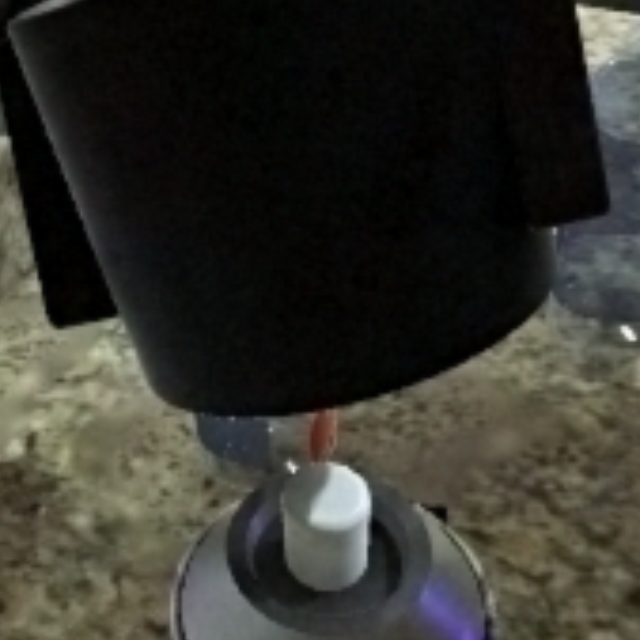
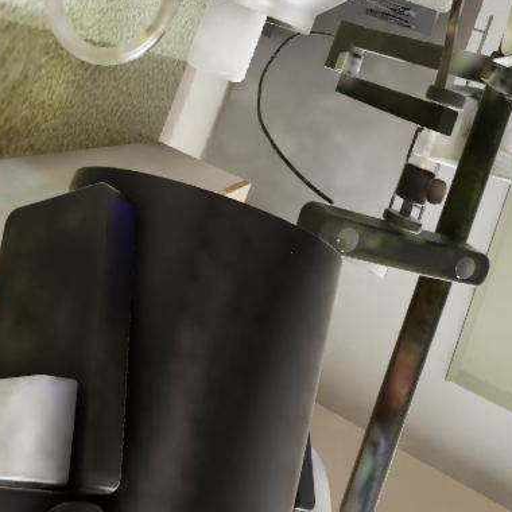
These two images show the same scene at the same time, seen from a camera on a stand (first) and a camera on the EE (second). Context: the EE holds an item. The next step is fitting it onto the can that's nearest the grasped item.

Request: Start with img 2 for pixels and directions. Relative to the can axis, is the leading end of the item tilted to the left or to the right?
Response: left

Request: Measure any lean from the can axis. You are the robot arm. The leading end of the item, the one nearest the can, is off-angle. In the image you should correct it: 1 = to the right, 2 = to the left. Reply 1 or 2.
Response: 1

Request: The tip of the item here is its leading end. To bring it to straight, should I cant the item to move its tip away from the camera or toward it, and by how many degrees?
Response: Tip toward the camera, 24°

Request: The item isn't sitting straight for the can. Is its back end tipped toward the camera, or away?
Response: Toward

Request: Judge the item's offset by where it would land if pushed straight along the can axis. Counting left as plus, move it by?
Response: 8.4 mm

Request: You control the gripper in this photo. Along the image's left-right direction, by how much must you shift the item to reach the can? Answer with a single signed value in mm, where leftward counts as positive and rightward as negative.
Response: +8.4 mm

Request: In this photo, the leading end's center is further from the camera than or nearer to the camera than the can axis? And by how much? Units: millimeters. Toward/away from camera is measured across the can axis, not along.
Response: nearer, 6.6 mm

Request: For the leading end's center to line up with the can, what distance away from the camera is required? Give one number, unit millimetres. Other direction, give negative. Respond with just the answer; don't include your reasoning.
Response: +6.6
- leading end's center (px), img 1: (334, 309)
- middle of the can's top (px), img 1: (325, 492)
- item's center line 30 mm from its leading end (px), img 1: (266, 82)
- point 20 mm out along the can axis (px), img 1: (323, 400)
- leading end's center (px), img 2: (204, 219)
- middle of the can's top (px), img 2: (213, 73)
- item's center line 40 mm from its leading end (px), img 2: (128, 469)
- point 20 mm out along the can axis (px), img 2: (177, 168)
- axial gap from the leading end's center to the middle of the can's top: 25.5 mm
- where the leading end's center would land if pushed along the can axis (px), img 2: (253, 90)
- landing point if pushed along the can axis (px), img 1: (334, 433)
